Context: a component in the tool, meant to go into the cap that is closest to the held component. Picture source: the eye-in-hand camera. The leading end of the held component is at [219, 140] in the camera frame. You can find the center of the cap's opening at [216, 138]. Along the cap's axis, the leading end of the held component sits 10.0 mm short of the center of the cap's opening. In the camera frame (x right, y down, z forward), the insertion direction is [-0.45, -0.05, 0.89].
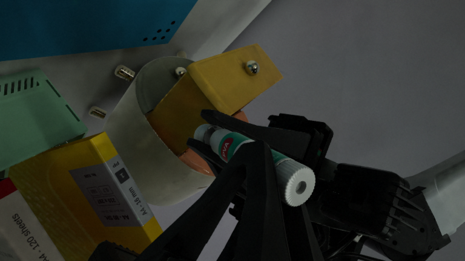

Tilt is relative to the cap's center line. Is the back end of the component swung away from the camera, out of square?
Yes
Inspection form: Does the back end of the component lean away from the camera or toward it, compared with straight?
The back end leans 7.4° away from the camera.
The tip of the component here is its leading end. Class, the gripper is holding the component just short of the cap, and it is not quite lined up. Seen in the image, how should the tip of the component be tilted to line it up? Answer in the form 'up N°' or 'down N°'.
down 10.5°
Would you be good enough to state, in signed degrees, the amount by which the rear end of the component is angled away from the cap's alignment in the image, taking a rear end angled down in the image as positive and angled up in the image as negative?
+10.5°
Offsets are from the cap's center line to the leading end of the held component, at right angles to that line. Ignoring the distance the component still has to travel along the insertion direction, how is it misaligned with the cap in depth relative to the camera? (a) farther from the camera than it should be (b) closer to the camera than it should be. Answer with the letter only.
b
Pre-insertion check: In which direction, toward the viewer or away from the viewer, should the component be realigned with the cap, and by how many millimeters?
Away from the viewer, 2 mm
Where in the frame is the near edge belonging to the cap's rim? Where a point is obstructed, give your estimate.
[204, 136]
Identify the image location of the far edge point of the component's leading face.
[229, 141]
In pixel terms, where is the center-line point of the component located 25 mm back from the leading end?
[239, 151]
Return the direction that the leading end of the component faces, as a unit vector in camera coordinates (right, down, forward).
[-0.51, -0.25, 0.82]
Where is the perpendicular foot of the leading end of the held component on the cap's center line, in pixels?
[221, 139]
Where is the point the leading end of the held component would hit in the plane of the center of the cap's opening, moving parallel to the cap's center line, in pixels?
[213, 138]
